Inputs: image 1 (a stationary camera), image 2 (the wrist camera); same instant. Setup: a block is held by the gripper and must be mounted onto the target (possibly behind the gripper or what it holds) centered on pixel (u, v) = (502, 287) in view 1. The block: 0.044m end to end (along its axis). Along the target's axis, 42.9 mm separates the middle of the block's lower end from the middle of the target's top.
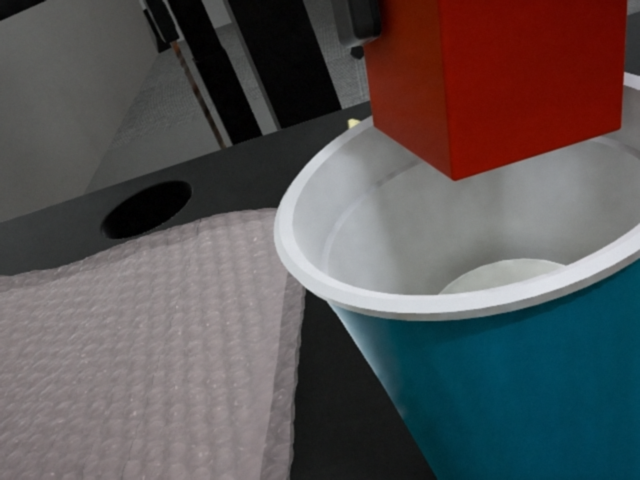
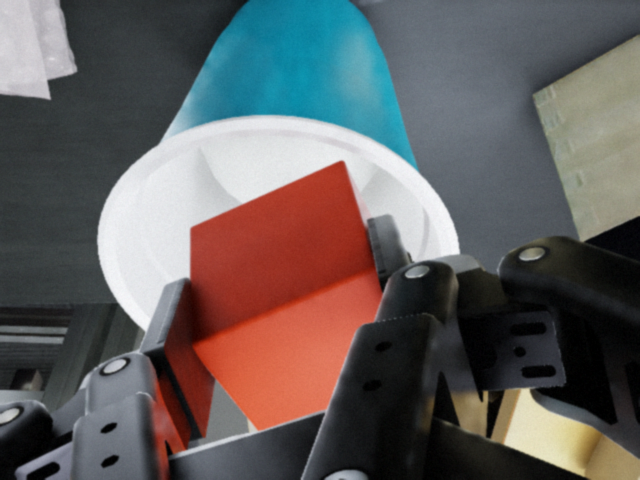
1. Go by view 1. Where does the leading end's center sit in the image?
[488, 129]

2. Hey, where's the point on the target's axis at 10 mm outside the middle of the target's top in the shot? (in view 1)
[494, 259]

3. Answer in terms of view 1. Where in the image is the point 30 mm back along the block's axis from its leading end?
[482, 5]

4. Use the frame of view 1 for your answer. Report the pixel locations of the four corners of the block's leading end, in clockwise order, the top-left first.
[372, 127], [514, 87], [623, 130], [453, 183]

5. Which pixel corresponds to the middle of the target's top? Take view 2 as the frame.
[287, 181]

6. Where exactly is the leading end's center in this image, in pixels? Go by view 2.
[299, 251]

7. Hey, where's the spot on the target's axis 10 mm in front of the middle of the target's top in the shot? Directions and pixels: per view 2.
[285, 201]

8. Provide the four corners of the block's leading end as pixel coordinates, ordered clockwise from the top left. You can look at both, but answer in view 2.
[188, 226], [343, 157], [400, 274], [263, 332]

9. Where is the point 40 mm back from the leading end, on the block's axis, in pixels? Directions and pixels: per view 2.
[319, 358]

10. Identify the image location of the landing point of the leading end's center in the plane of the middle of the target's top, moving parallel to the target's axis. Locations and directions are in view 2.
[307, 158]

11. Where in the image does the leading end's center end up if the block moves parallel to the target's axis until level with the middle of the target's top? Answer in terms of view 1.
[518, 261]

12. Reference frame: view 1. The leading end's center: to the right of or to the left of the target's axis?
Right

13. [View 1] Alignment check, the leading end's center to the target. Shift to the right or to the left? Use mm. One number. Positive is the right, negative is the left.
-6

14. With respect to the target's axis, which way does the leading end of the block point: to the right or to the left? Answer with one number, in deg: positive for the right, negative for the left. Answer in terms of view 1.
-9

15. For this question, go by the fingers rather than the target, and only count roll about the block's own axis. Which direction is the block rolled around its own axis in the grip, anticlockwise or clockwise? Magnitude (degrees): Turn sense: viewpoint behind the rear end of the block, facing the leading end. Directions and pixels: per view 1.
Anticlockwise, 7 degrees

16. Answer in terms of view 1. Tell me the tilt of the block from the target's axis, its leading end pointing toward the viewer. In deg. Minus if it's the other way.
+5

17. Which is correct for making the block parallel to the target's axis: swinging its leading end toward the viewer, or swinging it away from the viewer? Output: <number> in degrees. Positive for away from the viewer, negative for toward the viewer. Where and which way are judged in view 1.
+5

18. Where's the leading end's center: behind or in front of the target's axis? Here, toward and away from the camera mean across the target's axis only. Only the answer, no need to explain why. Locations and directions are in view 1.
Behind

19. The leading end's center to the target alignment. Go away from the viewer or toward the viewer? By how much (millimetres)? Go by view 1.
Toward, 10 mm

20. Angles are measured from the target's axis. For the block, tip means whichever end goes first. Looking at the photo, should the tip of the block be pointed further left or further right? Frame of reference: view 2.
It should be pointed further right.

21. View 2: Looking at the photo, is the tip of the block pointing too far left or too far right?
It's pointing too far left.

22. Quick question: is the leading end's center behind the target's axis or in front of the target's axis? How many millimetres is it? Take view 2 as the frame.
In front, 10 mm

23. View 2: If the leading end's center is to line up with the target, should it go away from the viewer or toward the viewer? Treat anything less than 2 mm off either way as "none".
Away

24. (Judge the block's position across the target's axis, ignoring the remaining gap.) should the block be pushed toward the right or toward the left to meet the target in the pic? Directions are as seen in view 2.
toward the left

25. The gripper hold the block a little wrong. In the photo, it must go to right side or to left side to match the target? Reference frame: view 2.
Left side
